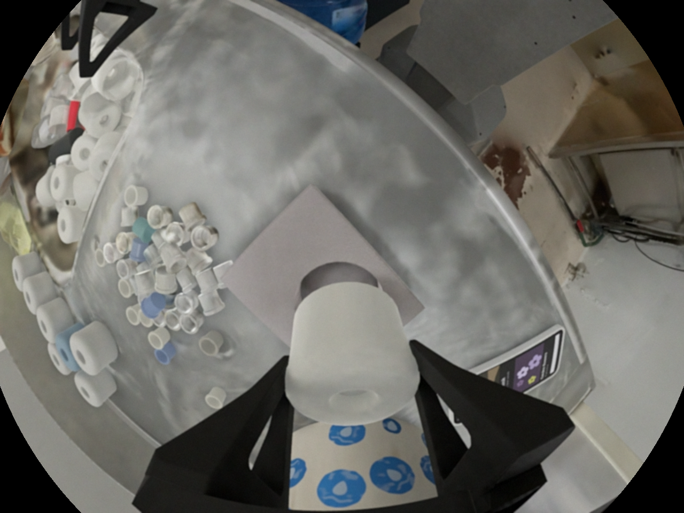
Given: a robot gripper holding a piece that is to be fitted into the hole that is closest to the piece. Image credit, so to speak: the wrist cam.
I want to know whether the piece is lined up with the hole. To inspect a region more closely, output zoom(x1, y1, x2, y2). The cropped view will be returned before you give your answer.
zoom(250, 260, 480, 490)
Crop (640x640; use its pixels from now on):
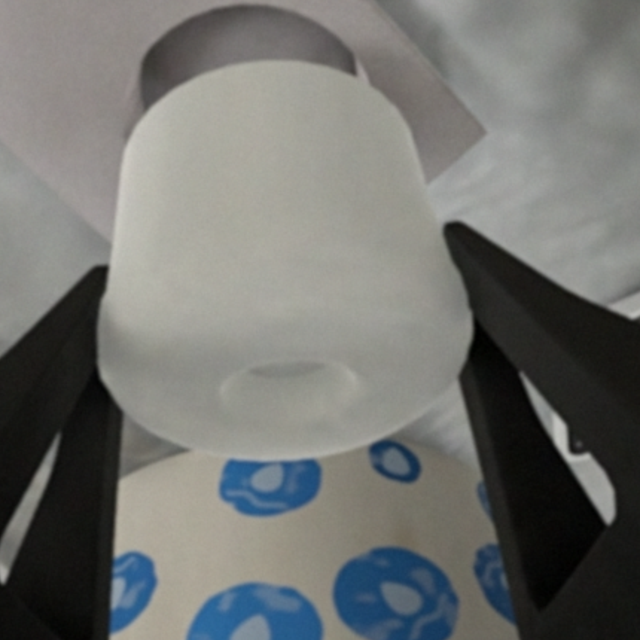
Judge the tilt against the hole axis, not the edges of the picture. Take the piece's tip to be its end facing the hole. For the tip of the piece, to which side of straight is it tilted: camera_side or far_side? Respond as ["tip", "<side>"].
["tip", "camera_side"]
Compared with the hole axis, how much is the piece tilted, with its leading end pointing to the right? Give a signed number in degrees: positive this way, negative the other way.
-1
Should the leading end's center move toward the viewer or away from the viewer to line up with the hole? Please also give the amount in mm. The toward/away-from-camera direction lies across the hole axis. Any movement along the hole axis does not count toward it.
Away, 0.2 mm
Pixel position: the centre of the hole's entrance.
(249, 128)
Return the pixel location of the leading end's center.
(270, 183)
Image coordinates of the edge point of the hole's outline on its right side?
(376, 122)
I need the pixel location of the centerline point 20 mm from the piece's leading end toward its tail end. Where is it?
(277, 260)
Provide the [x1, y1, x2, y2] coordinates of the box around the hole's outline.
[122, 3, 376, 236]
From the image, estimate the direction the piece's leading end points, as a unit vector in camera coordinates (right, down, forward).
[-0.04, -0.45, 0.89]
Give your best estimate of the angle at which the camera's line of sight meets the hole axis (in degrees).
23°
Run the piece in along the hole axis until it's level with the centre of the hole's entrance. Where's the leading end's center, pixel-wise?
(266, 126)
